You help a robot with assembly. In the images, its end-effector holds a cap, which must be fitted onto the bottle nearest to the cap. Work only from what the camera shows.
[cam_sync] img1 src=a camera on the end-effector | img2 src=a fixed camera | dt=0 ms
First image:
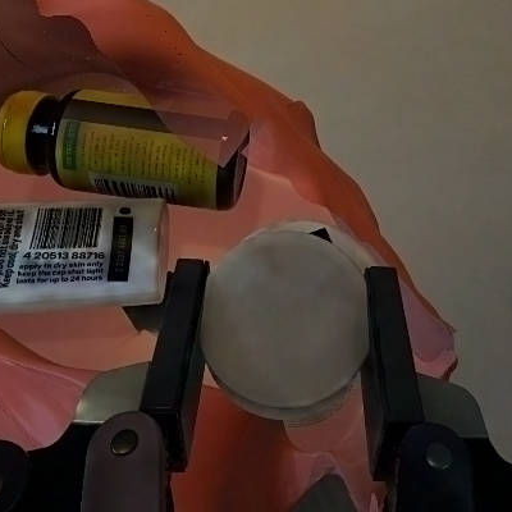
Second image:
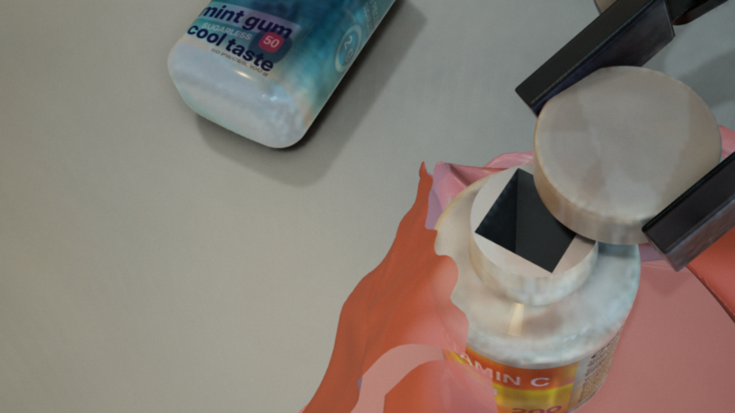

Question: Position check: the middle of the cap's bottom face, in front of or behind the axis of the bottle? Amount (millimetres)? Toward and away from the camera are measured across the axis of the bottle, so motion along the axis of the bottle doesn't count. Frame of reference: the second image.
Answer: behind, 10 mm
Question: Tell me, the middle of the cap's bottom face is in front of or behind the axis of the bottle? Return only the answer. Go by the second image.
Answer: behind
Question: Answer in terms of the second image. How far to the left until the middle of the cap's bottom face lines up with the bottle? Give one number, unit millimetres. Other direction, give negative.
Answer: 17
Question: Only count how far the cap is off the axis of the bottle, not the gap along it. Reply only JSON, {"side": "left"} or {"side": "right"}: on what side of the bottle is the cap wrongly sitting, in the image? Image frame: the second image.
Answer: {"side": "right"}
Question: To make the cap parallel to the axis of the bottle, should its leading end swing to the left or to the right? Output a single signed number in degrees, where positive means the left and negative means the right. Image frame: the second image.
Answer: 0.3
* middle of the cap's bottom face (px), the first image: (285, 328)
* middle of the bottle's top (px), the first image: (306, 271)
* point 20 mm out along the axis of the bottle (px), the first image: (310, 240)
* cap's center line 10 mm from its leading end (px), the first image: (286, 314)
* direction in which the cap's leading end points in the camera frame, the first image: [-0.04, 0.59, 0.81]
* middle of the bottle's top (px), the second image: (534, 218)
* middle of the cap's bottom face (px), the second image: (619, 167)
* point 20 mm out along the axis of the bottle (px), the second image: (537, 177)
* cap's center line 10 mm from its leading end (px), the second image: (624, 144)
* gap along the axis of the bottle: 12 mm
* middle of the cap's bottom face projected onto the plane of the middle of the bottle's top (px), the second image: (613, 193)
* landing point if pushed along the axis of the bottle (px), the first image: (283, 342)
